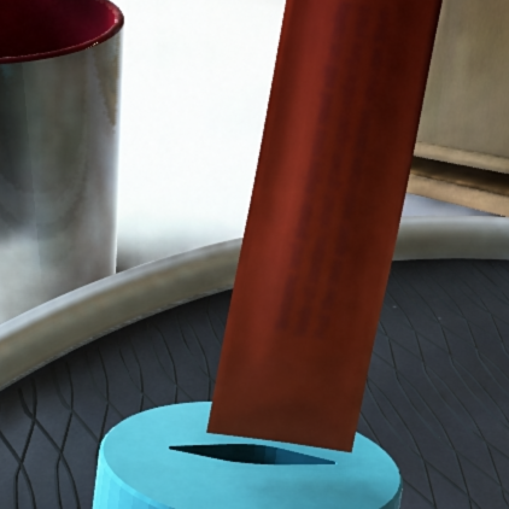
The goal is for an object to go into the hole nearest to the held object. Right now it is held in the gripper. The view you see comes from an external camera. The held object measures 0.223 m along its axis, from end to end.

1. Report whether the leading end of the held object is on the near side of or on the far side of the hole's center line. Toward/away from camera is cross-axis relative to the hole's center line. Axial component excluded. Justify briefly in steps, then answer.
Leading end at (279, 442), hole at (253, 453)
Gap along the axis ≈ 4.6 mm
Pushed straight in, it lands at (276, 468)
Its miss has a component of 11.2 px to the near side
Scale that way ≈ 2.29 px/mm
Offset = 11.2 / 2.29 = 4.9 mm
So: near side
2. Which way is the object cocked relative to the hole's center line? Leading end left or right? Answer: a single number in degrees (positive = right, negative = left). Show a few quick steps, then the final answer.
Leading end at (279, 442)
50 mm back along its center line: (333, 160)
If it were straight, that would be at (316, 157)
The difference has a component of 17.2 px right
At about 5.89 px/mm, that's 17.2 / 5.89 = 2.9 mm
Its rear end leans asin(2.9 / 50) = 3° that way, so its leading end points left
So: -3
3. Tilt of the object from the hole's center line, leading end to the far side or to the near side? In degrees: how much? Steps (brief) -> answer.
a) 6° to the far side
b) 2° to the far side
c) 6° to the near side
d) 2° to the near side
If it were straight, the object would be seen about 69° from end-on
It's seen about 67° from end-on
Its rear end leans 69 - 67 = 2° to the near side, so its leading end points to the far side
So: b
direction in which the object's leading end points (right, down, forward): [-0.18, 0.98, 0.08]
